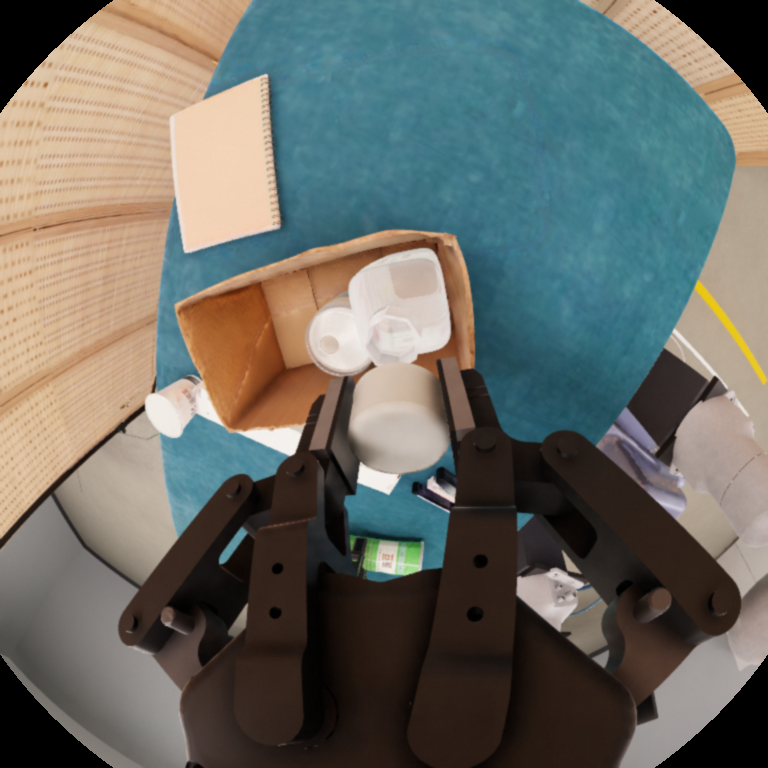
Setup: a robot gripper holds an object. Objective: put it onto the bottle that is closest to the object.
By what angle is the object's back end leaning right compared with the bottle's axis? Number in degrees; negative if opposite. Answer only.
7

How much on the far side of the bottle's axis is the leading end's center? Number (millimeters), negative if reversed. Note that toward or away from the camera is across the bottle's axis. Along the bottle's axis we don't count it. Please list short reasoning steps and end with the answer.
Leading end at (399, 400), bottle at (391, 343)
Gap along the axis ≈ 35.2 mm
Pushed straight on, it lands at (406, 361)
Its miss has a component of 13.2 px to the far side
Scale that way ≈ 2.09 px/mm
Offset = 13.2 / 2.09 = 6.3 mm
Answer: 6.3

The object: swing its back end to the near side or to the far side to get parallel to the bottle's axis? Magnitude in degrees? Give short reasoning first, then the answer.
If it were straight, the object would be seen about 31° from end-on
It's seen about 40° from end-on
Its back end leans 40 - 31 = 9° to the far side, so its leading end points to the near side
Answer: near side, 9°

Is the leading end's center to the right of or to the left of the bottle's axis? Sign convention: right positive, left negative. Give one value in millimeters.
8.6

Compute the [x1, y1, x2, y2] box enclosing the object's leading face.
[353, 361, 445, 433]

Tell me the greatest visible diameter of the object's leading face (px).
92 px

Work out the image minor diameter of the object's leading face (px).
71 px

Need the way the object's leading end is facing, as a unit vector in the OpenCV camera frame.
[0.04, -0.60, 0.80]

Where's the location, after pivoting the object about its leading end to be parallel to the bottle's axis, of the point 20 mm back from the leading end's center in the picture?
(392, 434)
